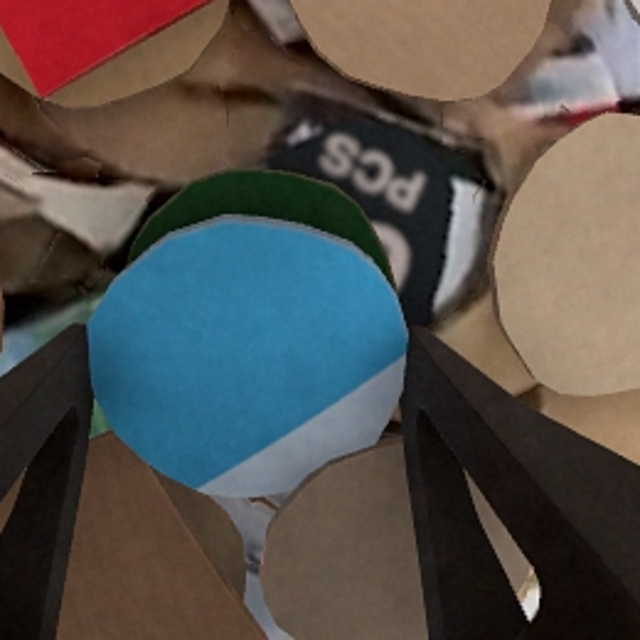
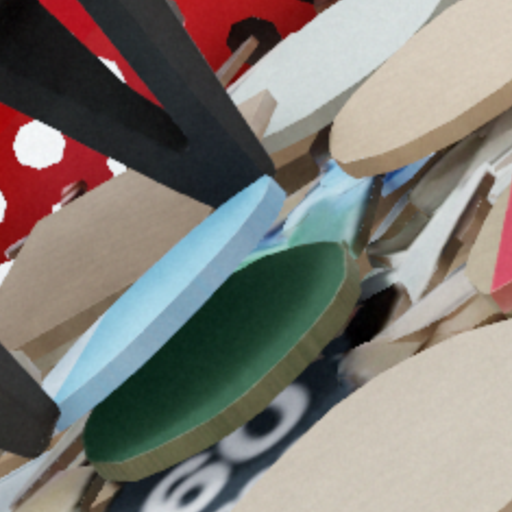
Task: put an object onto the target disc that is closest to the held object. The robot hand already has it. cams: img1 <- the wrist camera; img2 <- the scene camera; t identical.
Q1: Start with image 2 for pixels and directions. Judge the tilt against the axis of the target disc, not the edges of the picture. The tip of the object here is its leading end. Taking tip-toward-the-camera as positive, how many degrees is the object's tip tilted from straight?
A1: 10 degrees

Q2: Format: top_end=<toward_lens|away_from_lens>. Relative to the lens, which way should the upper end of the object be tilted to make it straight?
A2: top_end=toward_lens

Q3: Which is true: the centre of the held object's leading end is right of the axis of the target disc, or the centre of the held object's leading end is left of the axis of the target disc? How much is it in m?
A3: Left, 0.0028 m

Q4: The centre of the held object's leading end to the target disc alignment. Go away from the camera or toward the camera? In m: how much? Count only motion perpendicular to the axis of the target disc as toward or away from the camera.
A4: Toward, 0.0091 m

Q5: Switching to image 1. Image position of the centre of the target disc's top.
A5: (260, 306)

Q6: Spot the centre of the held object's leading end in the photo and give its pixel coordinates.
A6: (247, 363)

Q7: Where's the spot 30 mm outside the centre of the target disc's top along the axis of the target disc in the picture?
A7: (266, 343)

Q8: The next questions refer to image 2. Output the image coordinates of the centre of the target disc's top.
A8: (208, 351)

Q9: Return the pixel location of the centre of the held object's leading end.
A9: (158, 317)

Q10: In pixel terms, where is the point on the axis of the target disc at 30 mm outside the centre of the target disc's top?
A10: (90, 203)

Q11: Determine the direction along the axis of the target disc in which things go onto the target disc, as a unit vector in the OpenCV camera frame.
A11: [0.60, 0.74, 0.32]

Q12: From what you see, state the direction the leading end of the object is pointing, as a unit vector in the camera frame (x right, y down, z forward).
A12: [0.69, 0.71, 0.15]

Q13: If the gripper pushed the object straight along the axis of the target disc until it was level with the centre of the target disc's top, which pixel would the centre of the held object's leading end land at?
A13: (183, 348)

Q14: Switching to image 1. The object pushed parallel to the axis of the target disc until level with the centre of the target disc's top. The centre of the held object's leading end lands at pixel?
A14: (247, 354)

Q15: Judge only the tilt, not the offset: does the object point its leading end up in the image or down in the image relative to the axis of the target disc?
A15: Up

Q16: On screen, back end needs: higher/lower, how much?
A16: Higher, 11°
